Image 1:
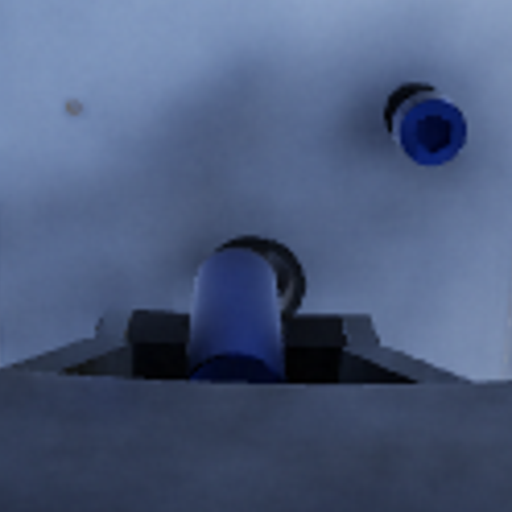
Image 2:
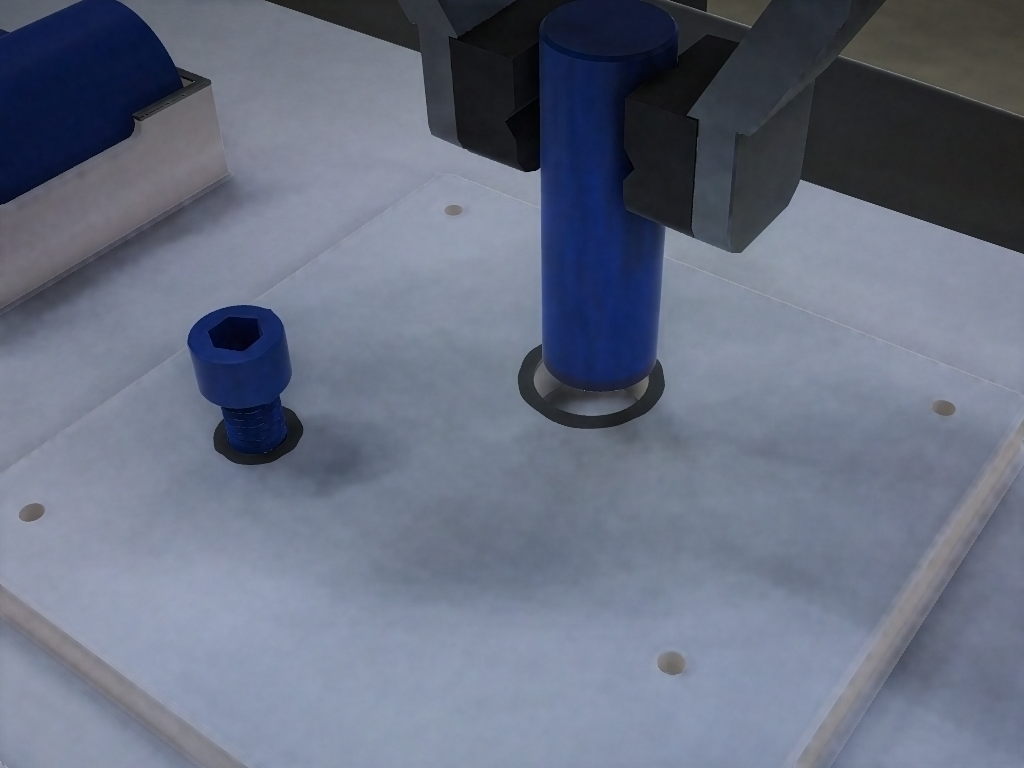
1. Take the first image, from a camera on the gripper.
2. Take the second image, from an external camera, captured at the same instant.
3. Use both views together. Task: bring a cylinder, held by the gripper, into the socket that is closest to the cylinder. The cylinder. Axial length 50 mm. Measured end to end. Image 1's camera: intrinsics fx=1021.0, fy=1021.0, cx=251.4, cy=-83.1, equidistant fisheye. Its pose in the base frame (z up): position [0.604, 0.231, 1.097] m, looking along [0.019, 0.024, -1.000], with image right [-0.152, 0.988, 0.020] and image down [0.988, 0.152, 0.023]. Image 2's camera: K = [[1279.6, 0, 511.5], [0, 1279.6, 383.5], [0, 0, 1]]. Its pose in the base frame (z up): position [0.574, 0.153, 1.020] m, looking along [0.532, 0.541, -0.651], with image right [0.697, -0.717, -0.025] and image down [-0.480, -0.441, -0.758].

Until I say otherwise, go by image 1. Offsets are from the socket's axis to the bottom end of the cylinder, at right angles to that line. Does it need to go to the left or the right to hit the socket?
right
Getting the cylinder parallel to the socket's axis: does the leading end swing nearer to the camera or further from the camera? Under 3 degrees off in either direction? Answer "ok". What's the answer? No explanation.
ok
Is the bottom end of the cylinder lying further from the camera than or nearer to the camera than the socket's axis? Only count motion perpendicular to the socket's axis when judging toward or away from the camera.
nearer
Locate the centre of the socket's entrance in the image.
[253, 286]
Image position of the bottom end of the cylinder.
[235, 284]
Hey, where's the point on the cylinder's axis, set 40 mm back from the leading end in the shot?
[234, 371]
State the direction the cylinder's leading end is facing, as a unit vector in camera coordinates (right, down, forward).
[-0.01, -0.01, 1.00]
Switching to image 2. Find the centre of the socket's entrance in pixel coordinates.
[590, 377]
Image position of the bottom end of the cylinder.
[599, 356]
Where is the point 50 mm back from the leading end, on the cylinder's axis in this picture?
[608, 26]
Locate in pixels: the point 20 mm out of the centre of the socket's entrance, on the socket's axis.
[593, 267]
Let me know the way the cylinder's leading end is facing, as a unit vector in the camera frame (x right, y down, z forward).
[0.02, 0.75, 0.66]
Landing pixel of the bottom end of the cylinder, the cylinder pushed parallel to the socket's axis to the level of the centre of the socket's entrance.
[598, 400]
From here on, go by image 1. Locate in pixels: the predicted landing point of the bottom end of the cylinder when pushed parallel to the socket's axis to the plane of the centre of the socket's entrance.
[235, 269]
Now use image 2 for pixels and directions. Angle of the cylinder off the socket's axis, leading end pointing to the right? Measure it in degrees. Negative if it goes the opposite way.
0
